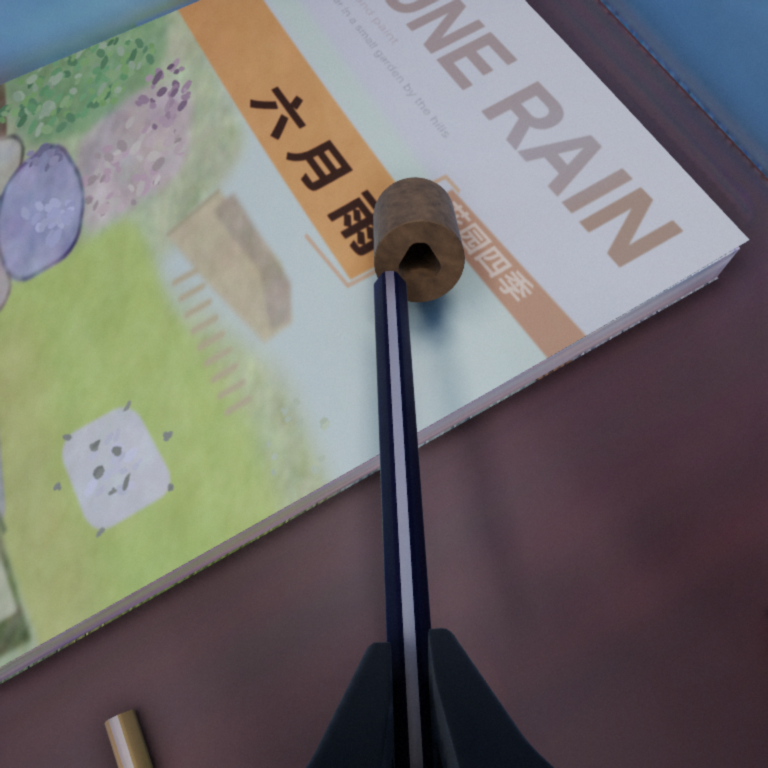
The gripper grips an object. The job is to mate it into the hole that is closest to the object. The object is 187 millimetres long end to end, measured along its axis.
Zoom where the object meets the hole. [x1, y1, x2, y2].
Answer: [300, 200, 480, 380]
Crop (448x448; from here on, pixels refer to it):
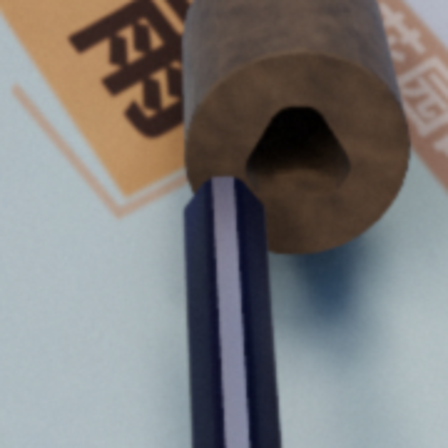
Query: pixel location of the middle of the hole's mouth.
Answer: (297, 157)
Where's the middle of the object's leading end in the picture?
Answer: (223, 205)
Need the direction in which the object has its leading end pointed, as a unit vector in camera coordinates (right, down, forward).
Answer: [-0.04, -0.82, 0.57]
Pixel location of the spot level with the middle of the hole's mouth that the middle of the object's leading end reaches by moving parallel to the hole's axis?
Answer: (221, 162)
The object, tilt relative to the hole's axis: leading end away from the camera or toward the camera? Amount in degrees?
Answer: Toward, 19.0 deg
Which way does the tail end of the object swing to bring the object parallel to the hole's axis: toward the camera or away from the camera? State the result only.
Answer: Toward
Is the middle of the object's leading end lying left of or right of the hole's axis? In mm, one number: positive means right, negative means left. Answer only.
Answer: -7
